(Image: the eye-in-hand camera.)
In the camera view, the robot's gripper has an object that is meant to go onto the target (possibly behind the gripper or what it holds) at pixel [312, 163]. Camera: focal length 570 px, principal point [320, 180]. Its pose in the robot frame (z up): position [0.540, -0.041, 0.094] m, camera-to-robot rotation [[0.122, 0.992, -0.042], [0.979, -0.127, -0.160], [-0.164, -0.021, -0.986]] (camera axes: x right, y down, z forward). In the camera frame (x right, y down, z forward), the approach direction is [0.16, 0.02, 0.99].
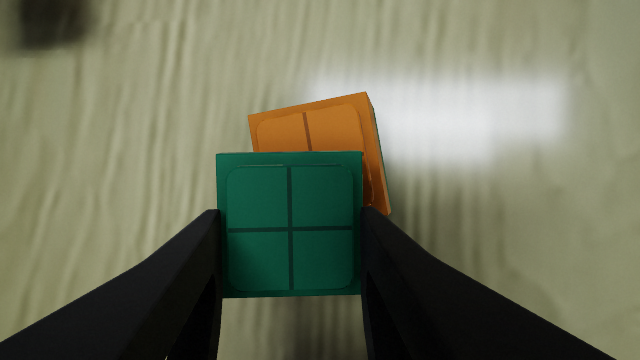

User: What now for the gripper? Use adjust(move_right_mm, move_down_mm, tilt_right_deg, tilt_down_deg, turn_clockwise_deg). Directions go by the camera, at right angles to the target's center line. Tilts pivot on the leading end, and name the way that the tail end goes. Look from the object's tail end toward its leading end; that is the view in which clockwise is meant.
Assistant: adjust(3.6, -13.5, -12, -6, -9)

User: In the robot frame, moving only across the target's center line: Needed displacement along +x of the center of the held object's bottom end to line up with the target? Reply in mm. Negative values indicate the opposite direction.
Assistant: -13.0

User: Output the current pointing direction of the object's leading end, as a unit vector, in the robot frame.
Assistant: [-0.12, -0.19, -0.97]

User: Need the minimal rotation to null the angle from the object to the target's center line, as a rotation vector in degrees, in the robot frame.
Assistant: [11, -7, 0]

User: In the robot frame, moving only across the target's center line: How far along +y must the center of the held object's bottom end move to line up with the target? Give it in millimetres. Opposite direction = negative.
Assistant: 5.2
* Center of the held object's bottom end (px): [291, 219]
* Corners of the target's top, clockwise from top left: [252, 120], [356, 99], [375, 207], [269, 225]
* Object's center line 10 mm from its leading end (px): [290, 225]
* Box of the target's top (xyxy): [252, 99, 375, 225]
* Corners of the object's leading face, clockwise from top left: [221, 152], [357, 150], [359, 284], [225, 287]
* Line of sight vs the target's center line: 11°
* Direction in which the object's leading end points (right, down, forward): [-0.04, -0.07, 1.00]
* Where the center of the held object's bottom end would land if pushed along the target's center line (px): [298, 217]
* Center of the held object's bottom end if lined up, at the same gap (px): [306, 161]
